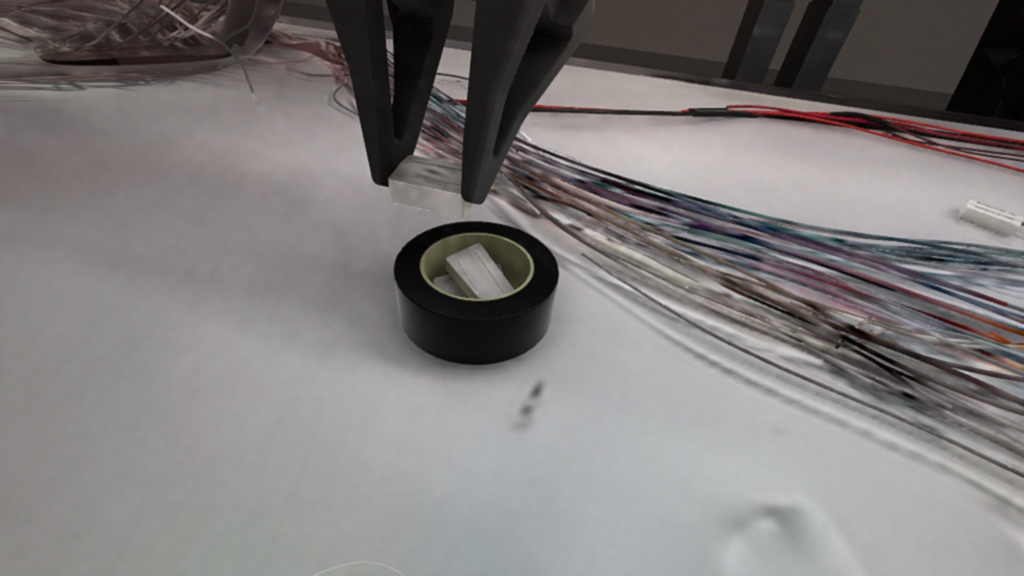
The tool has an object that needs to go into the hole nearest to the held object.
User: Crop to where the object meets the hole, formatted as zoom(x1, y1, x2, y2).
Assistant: zoom(330, 80, 670, 420)
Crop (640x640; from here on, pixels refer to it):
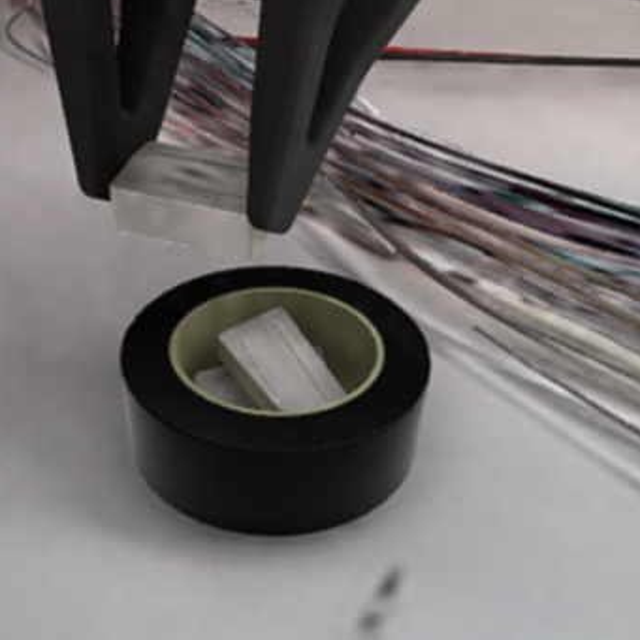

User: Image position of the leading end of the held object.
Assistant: (197, 219)

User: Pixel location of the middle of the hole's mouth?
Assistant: (278, 344)

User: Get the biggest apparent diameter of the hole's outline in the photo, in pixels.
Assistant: 202 px

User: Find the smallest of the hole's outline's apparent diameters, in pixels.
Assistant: 120 px

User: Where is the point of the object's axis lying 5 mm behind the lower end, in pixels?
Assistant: (196, 193)

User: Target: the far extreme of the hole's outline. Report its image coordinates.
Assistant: (273, 289)

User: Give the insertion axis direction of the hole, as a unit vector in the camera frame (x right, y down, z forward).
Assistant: [-0.07, 0.77, 0.64]

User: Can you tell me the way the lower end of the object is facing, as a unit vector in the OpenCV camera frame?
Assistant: [-0.06, 0.76, 0.64]

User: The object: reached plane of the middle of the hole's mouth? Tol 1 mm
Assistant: no

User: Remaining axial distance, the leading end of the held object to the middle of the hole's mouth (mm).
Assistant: 19.5 mm

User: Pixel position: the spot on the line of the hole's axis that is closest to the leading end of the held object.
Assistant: (280, 252)

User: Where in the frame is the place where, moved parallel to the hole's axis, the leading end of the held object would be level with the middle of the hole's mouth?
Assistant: (202, 310)

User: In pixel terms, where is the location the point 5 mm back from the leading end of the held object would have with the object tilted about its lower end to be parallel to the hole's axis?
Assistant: (196, 193)

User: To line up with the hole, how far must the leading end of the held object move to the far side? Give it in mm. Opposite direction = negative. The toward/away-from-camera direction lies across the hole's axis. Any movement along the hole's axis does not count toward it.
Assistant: -11.4

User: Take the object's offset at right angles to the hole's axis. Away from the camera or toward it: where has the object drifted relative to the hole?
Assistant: Away from it
